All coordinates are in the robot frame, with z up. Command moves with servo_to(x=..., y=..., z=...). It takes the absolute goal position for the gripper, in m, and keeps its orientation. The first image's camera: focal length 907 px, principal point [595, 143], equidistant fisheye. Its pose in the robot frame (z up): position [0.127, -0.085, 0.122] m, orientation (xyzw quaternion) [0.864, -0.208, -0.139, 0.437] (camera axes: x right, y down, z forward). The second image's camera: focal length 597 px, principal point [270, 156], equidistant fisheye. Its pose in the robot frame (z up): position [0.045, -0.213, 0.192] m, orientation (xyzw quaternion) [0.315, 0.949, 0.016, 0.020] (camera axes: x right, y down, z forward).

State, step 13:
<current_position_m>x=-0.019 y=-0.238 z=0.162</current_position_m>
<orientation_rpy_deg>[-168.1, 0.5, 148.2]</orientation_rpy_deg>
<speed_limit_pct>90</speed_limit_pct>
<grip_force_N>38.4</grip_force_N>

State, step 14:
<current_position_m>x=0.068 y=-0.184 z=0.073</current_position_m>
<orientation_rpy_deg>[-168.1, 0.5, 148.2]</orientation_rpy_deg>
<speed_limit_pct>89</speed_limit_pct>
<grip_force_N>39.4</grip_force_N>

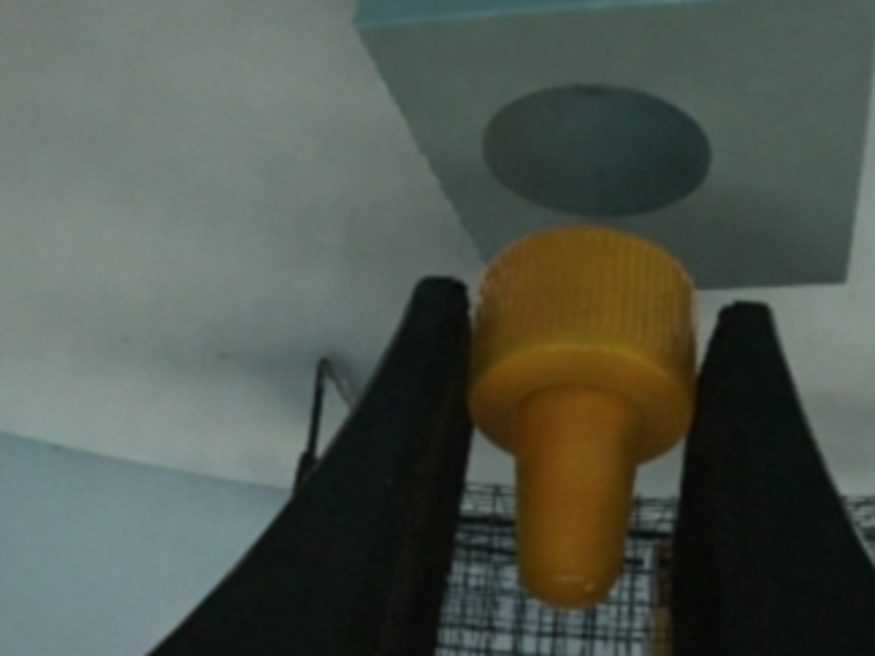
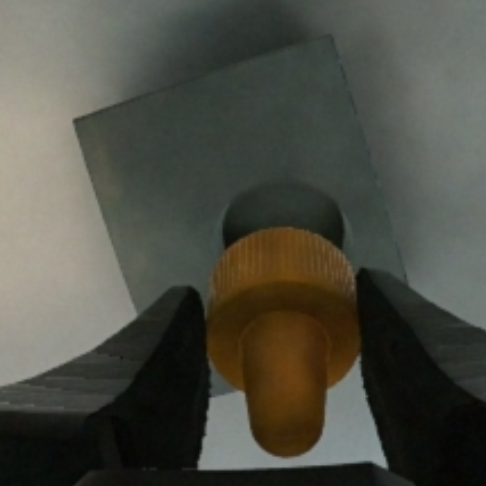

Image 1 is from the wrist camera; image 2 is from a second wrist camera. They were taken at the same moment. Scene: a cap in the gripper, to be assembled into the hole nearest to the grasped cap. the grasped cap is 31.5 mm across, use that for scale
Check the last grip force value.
39.4 N
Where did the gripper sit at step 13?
x=-0.019 y=-0.238 z=0.162
